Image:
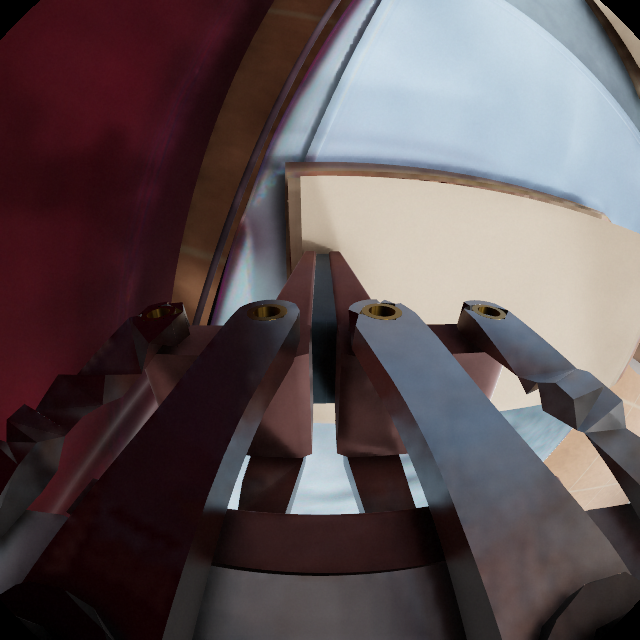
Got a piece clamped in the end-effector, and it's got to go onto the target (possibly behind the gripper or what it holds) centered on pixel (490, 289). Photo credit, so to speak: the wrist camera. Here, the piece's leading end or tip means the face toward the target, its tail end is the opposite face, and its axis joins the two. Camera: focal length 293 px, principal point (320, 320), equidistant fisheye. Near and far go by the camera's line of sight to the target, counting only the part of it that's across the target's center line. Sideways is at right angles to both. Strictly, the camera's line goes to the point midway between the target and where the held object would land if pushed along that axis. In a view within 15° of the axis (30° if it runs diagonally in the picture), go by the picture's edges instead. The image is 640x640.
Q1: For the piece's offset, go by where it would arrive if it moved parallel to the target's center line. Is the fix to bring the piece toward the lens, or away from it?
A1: Toward the lens, 19.3 mm.
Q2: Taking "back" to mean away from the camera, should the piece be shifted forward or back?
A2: forward
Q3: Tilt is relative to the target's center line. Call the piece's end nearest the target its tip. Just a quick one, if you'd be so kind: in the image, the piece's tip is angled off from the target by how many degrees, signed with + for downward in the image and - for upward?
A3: -8°
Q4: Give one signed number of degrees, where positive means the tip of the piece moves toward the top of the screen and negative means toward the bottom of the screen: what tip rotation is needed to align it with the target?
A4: -8
